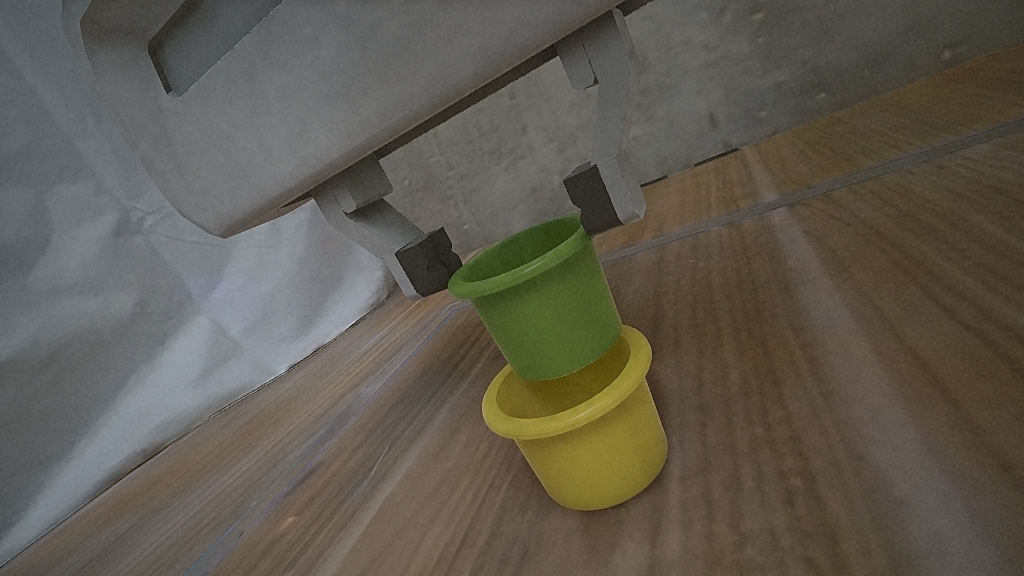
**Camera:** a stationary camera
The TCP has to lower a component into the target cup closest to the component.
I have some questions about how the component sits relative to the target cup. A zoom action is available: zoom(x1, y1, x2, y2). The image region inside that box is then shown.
zoom(370, 220, 680, 530)
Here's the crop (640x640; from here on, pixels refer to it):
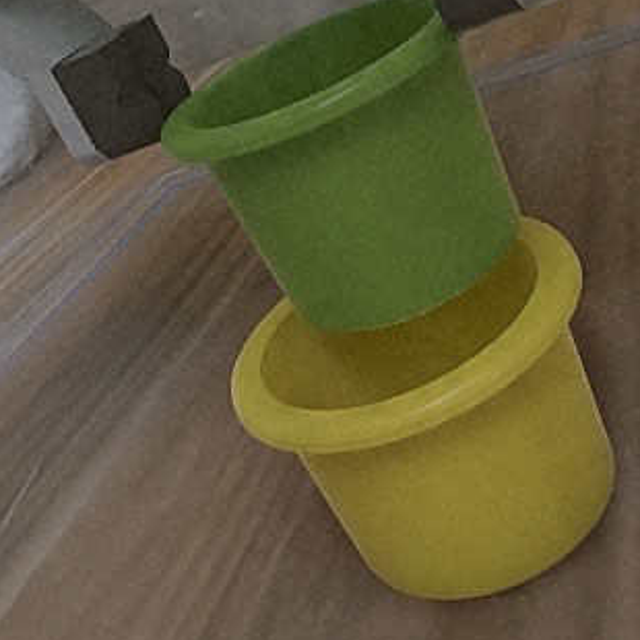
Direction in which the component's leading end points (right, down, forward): [0.43, 0.86, 0.29]
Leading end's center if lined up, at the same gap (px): (389, 301)
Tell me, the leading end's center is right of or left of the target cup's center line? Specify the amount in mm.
Right, 5.0 mm
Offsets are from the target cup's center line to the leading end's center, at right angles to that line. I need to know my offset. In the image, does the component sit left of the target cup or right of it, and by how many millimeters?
Right of it, 5.0 mm
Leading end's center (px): (404, 256)
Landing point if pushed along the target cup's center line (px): (407, 263)
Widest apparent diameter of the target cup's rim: 299 px
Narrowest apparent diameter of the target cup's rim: 138 px
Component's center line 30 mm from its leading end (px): (326, 94)
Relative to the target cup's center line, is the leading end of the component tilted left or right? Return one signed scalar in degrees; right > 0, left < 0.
0
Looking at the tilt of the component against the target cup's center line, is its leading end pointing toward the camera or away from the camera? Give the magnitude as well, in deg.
Away, 1°
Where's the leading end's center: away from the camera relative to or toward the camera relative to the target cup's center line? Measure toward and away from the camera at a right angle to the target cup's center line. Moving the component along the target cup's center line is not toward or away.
Away
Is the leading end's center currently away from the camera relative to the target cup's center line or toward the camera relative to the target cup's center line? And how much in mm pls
Away, 12.1 mm
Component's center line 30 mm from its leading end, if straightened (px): (327, 92)
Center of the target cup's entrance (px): (393, 308)
